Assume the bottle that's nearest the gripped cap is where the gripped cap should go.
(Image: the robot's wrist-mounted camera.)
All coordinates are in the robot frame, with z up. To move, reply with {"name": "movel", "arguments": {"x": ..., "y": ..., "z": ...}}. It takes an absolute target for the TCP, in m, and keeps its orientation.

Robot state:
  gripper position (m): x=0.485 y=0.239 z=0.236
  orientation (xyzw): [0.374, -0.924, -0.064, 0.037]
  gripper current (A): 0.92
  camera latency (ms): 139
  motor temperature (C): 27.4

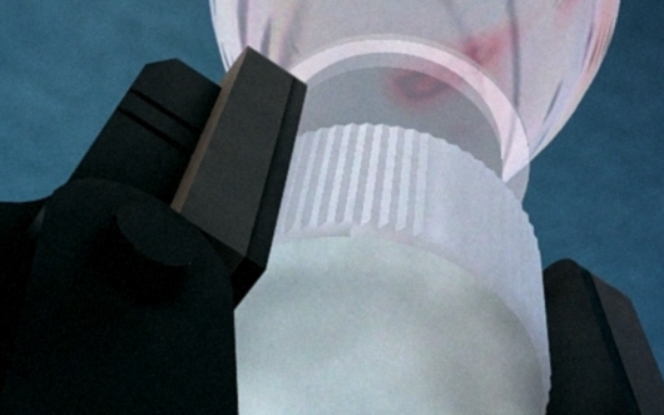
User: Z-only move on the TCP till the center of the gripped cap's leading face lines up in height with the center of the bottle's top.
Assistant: {"name": "movel", "arguments": {"x": 0.485, "y": 0.239, "z": 0.218}}
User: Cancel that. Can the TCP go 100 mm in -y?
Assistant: {"name": "movel", "arguments": {"x": 0.485, "y": 0.139, "z": 0.236}}
